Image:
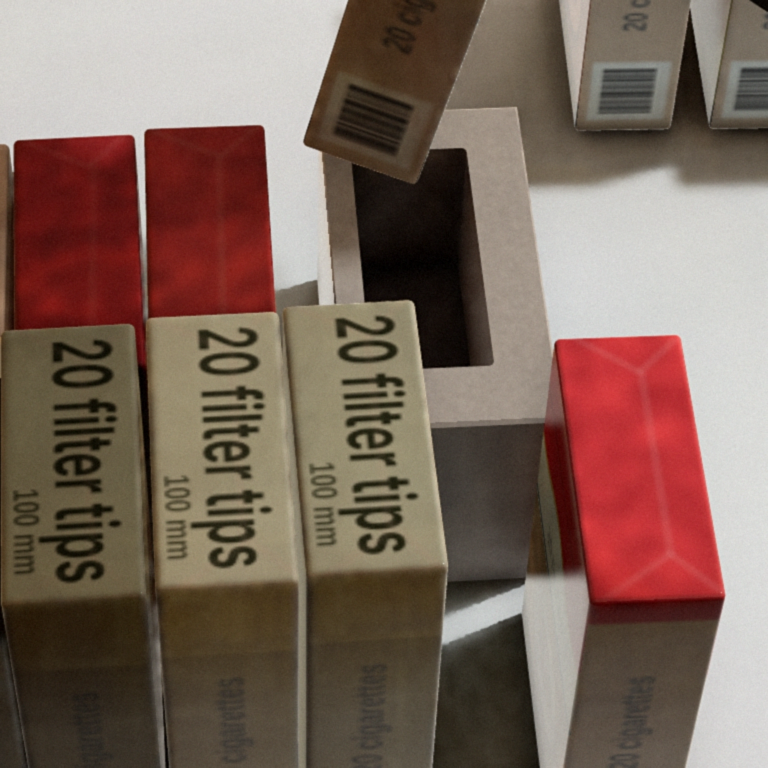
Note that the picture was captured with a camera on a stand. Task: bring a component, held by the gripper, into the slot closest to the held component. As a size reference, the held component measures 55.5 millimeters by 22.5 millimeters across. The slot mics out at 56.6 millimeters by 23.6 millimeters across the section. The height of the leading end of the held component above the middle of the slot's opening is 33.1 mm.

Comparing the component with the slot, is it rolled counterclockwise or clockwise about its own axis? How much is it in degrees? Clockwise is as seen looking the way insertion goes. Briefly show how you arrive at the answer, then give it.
Across its lower end, its midline runs from (338, 44) to (449, 83)
Matched to the slot, that would run from (336, 58) to (450, 69)
So it's rolled about 18° clockwise
Answer: 18° clockwise
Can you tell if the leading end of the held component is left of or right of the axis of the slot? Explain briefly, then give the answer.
Lower end at (393, 63), slot at (420, 255)
Gap along the axis ≈ 33.1 mm
Pushed straight in, it lands at (389, 180)
Its miss has a component of 34.3 px left
Scale that way ≈ 5.03 px/mm
Offset = 34.3 / 5.03 = 6.8 mm
Answer: left
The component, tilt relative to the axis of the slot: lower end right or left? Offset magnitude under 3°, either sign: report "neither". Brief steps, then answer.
Lower end at (393, 63)
10 mm back along its center line: (406, 29)
If it were straight, that would be at (395, 26)
The difference has a component of 10.9 px right
At about 5.32 px/mm, that's 10.9 / 5.32 = 2.0 mm
Its back end leans asin(2.0 / 10) = 12° that way, so its lower end points left
Answer: left
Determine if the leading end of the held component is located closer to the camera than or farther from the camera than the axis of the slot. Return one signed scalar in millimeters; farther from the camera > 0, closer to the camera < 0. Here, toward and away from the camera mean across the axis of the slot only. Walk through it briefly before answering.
Lower end at (393, 63), slot at (420, 255)
Gap along the axis ≈ 33.1 mm
Pushed straight in, it lands at (389, 180)
Its miss has a component of 73.1 px farther from the camera
Scale that way ≈ 3.77 px/mm
Offset = 73.1 / 3.77 = 19.4 mm
Answer: +19.4
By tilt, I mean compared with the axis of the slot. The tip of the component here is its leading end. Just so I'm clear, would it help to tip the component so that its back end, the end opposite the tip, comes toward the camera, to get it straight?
No
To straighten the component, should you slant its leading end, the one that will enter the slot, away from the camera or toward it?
toward
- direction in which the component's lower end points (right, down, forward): [-0.23, 0.56, 0.80]
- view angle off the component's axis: 44°
